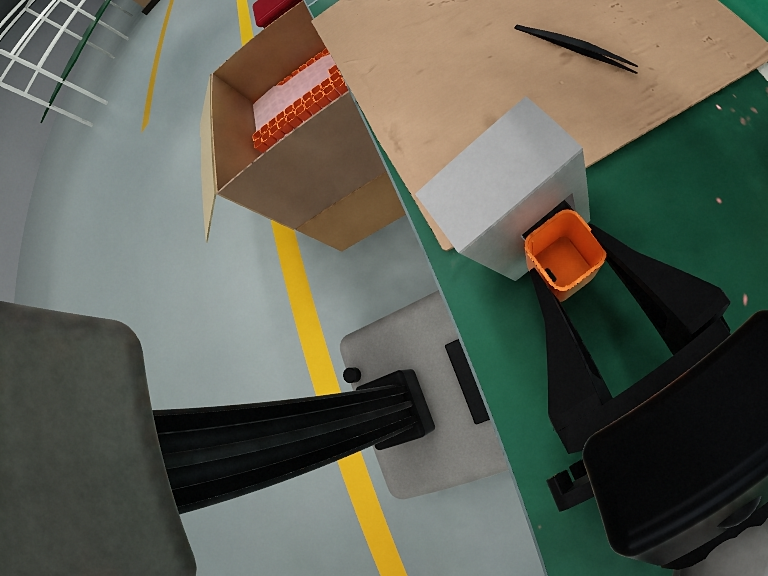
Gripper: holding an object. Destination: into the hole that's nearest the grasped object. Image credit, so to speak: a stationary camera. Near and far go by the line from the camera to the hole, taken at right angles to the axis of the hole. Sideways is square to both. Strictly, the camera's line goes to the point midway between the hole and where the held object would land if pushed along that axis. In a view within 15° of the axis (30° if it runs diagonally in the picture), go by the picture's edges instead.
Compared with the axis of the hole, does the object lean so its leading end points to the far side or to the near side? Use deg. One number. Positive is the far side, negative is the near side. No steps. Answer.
0
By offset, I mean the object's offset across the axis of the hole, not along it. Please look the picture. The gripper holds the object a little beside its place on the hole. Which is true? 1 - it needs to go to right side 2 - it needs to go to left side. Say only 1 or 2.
1
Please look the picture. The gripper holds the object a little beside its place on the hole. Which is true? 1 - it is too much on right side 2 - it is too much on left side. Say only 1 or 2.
2
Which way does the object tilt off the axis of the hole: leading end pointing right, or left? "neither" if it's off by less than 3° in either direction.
neither
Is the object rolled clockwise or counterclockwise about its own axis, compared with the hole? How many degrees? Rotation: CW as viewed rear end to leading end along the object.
11° clockwise
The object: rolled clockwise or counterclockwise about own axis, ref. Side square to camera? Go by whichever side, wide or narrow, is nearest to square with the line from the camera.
Clockwise
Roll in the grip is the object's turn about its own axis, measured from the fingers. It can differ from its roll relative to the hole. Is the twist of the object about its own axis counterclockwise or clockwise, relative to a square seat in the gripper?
Clockwise
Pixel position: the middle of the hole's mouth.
(551, 224)
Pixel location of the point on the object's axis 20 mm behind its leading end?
(568, 265)
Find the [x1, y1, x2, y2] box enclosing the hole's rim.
[520, 192, 576, 250]
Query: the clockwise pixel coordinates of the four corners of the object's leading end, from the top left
(522, 237), (565, 206), (561, 232), (525, 258)
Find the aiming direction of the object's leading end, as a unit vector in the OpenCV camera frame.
[-0.47, -0.79, 0.39]
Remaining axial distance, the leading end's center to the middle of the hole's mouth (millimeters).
2 mm
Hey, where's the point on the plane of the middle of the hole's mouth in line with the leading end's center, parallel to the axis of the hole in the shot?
(541, 231)
